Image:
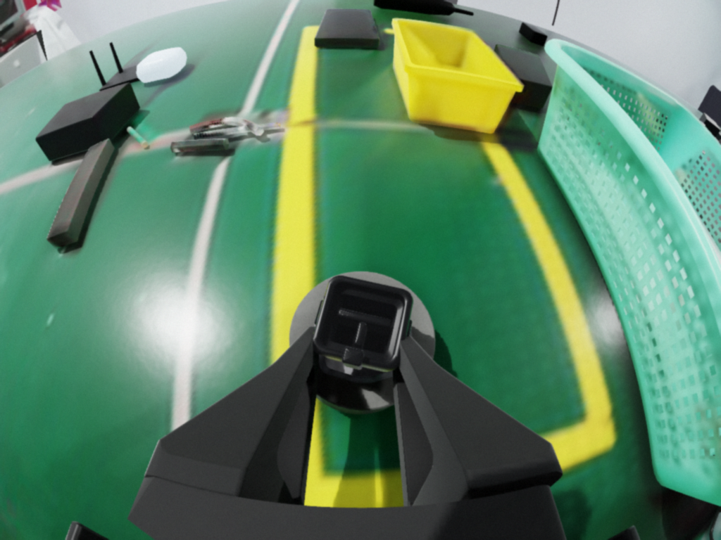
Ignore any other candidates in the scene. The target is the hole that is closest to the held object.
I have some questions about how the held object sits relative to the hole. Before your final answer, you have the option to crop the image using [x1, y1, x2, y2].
[290, 270, 460, 440]
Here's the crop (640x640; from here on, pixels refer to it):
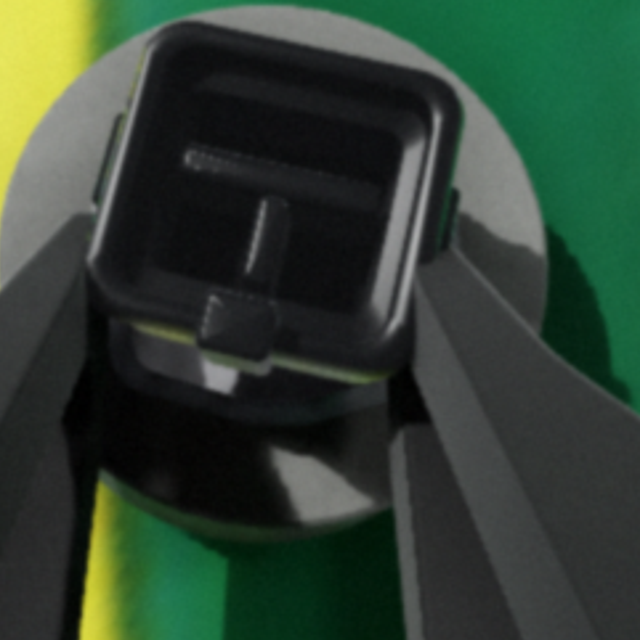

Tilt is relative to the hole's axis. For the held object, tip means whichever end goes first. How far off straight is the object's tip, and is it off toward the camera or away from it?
7.4°, away from the camera

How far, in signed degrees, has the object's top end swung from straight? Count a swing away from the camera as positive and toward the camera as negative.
-7.4°

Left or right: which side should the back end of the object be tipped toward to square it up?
Right

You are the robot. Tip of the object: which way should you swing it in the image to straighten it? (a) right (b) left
b

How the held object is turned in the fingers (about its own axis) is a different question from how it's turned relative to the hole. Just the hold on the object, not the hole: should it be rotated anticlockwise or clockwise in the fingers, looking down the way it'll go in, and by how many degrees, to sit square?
Anticlockwise, 13.3°

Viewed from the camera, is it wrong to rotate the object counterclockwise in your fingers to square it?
No

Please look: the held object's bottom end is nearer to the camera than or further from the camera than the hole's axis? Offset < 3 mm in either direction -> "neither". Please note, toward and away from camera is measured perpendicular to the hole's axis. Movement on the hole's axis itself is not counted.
neither

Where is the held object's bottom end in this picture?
(278, 242)

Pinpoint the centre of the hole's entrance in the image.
(277, 247)

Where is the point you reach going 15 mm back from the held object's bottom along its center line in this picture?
(276, 211)

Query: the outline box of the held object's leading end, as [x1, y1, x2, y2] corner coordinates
[122, 102, 429, 389]

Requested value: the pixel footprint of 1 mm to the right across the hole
9.1

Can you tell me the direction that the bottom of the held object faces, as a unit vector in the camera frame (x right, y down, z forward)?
[0.02, 0.39, 0.92]

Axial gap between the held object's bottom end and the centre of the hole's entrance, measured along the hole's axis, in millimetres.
4 mm

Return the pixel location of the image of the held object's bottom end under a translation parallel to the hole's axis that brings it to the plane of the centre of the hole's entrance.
(275, 253)

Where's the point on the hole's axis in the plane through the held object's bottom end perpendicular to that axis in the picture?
(279, 236)
